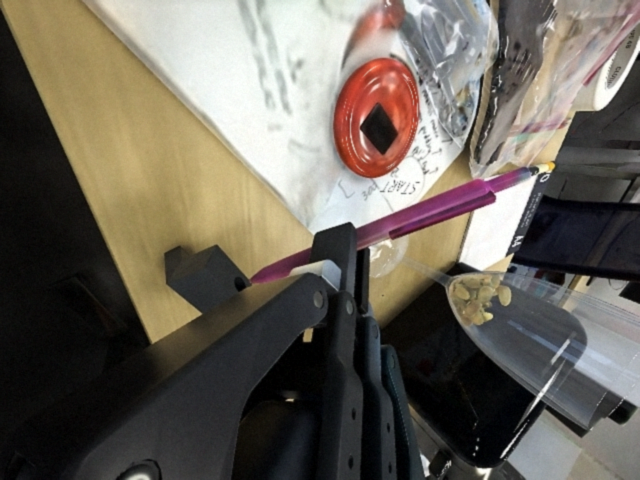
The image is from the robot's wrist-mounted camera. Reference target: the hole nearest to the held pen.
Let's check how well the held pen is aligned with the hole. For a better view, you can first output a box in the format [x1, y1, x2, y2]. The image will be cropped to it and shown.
[200, 220, 330, 350]
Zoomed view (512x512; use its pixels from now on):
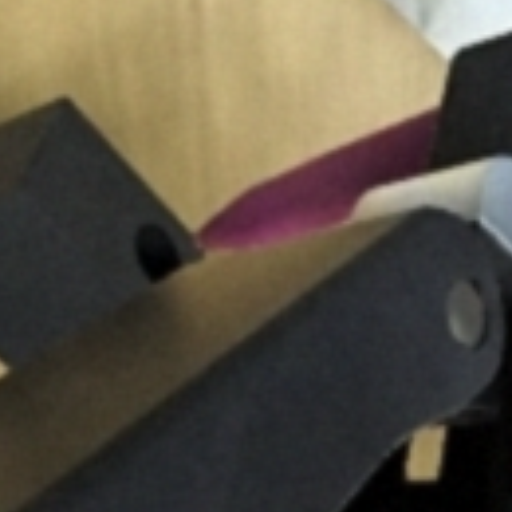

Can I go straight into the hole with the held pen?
No. Swing the held pen's back end 12° further from the camera, pivoting on its leading end. Shift the held pen 8.2 mm further from the camera. Then push it straight in.
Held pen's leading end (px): [198, 241]
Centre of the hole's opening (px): [158, 255]
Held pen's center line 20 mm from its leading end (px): [296, 203]
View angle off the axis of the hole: 57°
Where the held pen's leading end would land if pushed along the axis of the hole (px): [131, 267]
